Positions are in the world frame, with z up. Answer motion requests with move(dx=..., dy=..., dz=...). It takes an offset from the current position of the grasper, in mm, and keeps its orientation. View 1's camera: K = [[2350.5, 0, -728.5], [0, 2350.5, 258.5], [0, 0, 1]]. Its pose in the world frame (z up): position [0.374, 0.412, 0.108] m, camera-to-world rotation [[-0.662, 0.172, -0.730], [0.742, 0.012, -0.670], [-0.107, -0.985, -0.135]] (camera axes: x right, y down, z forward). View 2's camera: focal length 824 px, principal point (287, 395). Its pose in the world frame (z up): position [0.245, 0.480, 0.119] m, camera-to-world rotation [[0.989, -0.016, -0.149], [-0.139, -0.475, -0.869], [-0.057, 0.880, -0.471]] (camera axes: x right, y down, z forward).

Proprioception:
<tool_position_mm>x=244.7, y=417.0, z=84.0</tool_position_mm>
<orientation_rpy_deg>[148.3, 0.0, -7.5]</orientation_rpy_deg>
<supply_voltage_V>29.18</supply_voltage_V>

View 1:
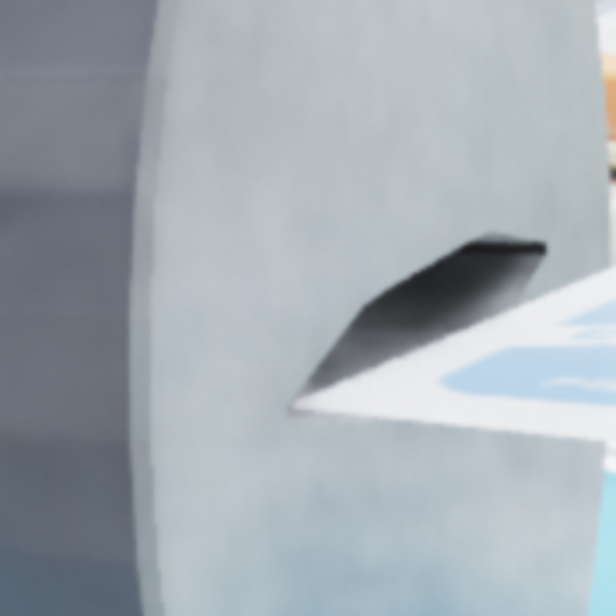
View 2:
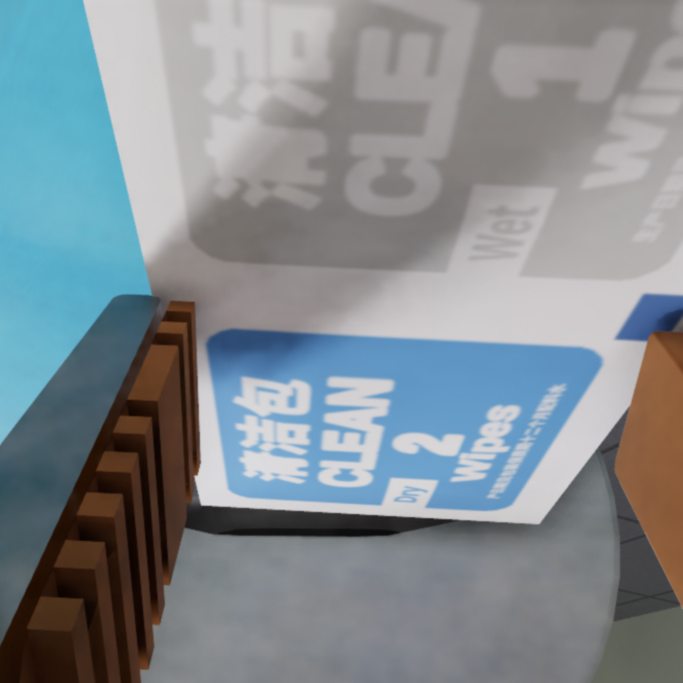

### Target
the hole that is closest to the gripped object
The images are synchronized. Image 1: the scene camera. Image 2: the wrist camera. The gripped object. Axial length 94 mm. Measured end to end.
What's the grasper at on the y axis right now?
417.0 mm
